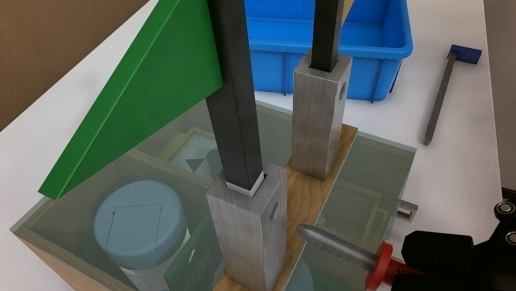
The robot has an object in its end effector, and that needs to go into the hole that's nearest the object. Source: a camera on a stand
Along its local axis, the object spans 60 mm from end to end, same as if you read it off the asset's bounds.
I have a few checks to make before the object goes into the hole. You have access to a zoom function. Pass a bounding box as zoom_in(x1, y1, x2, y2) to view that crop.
zoom_in(260, 151, 400, 291)
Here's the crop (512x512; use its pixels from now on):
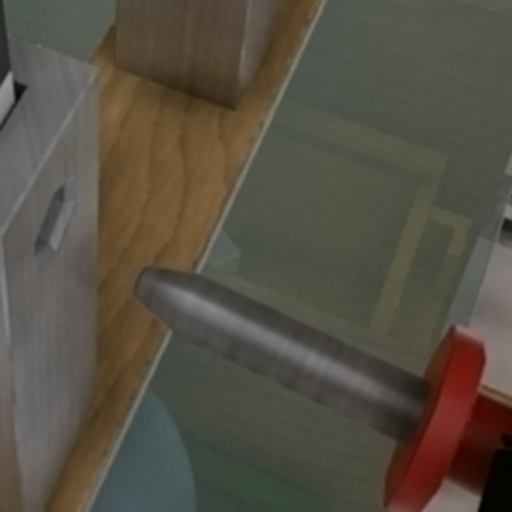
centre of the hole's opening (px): (54, 222)
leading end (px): (138, 280)
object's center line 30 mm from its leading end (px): (450, 428)
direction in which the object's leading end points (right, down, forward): [-0.89, -0.37, 0.28]
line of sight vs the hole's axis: 76°
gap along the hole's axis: 0.84 cm
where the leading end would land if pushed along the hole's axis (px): (57, 246)

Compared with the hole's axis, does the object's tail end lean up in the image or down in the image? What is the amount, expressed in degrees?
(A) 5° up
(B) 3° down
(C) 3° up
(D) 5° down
B

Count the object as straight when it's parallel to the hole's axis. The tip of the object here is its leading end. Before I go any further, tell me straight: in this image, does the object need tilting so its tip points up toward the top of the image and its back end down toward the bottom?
No

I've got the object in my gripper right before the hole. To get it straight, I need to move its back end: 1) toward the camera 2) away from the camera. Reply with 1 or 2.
1

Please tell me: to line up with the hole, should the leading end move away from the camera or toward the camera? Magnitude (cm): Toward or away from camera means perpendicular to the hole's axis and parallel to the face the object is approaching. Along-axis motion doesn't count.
toward, 0.46 cm

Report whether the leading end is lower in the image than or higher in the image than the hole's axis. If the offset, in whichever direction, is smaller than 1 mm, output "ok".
lower
